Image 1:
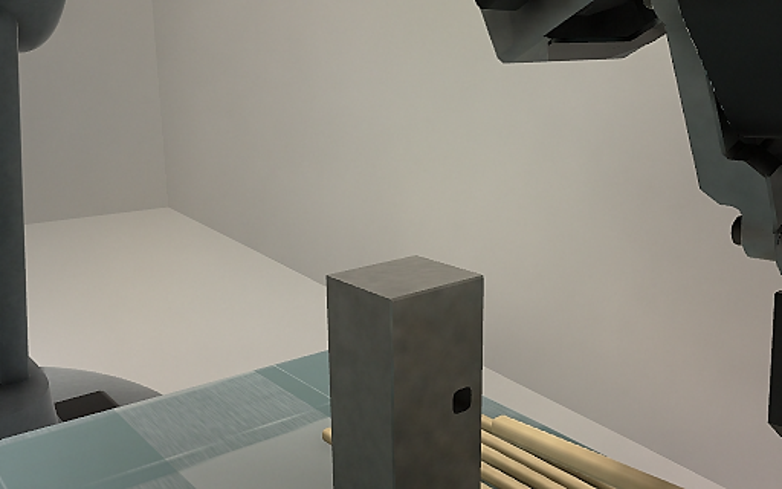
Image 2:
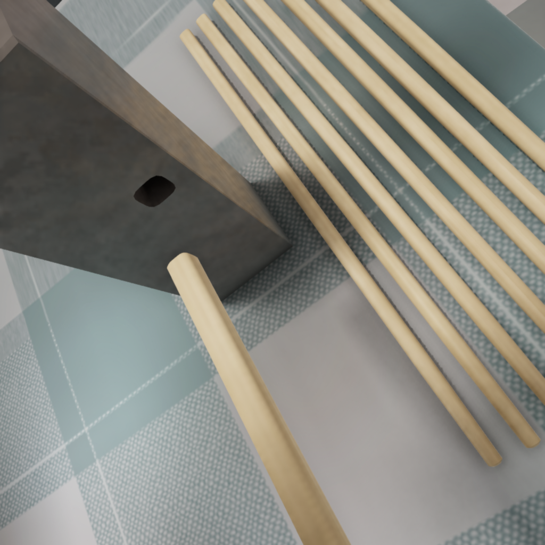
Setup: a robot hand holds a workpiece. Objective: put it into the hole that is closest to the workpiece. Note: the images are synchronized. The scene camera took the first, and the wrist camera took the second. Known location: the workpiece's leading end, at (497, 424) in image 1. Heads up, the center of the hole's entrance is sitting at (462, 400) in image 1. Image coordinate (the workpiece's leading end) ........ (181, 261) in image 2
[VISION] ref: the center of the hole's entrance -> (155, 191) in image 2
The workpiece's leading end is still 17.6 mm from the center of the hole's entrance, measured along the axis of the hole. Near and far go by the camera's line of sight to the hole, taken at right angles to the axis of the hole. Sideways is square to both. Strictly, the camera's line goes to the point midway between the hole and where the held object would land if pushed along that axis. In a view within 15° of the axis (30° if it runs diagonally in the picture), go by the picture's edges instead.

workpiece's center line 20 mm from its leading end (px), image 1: (551, 447)

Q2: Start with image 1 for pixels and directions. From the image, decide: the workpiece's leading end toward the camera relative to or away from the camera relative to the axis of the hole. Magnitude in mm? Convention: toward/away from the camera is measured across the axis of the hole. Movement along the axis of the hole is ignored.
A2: 1.7 mm toward

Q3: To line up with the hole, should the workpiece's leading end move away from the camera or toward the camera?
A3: away
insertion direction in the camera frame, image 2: [-0.49, -0.78, 0.39]
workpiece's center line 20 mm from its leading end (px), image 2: (223, 343)
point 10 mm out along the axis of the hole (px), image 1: (485, 411)

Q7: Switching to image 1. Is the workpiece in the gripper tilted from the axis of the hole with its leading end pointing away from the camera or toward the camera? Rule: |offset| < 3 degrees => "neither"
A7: neither

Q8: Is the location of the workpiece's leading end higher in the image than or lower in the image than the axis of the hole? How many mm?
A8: 2.0 mm lower
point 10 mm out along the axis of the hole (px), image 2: (173, 225)
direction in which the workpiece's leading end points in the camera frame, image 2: [-0.48, -0.76, 0.44]

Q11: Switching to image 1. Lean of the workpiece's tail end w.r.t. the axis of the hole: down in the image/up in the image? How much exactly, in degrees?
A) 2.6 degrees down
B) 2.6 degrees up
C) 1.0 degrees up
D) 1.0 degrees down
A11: B

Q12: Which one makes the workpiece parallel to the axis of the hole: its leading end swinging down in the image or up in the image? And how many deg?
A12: 2.6 degrees up
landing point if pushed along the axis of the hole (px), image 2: (148, 200)
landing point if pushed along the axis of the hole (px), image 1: (456, 404)
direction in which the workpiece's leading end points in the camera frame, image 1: [-0.63, -0.13, 0.77]

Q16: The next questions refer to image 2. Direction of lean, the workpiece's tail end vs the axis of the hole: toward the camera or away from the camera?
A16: toward

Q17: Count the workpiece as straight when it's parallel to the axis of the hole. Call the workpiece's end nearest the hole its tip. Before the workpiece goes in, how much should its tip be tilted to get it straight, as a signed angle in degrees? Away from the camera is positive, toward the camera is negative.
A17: -2.8°

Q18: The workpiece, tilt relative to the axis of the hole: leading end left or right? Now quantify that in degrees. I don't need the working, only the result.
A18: 0.8 degrees right

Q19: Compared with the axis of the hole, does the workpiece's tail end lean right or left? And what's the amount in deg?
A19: 0.8 degrees left
